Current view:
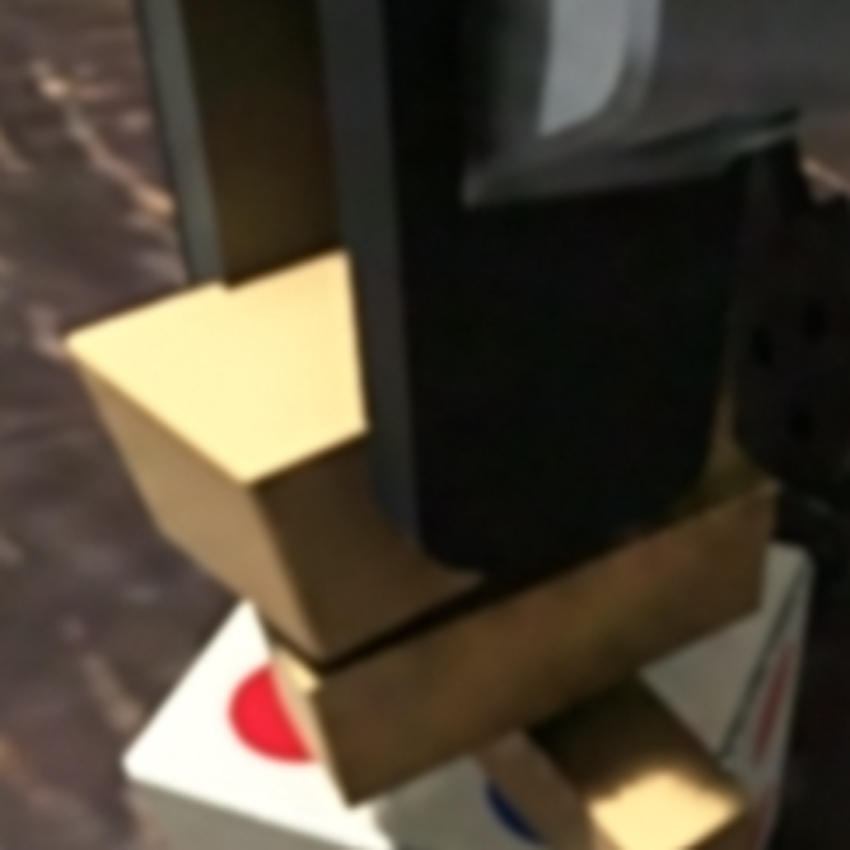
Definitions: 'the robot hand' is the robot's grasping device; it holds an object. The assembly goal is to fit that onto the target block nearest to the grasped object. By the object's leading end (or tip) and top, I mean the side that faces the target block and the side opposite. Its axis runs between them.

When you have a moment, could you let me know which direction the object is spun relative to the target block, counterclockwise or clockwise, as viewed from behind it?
Counterclockwise
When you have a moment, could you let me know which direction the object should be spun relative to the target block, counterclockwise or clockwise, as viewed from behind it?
Clockwise
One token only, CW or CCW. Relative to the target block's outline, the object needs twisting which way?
CW
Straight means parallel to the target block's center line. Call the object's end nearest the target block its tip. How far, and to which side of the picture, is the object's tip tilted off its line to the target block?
3° to the right
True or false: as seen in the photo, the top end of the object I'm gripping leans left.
True
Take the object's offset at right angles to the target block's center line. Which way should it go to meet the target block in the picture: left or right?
Right
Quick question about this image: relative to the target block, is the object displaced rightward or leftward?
It's displaced leftward.
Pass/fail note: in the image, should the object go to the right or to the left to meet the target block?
To the right
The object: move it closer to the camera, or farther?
Farther
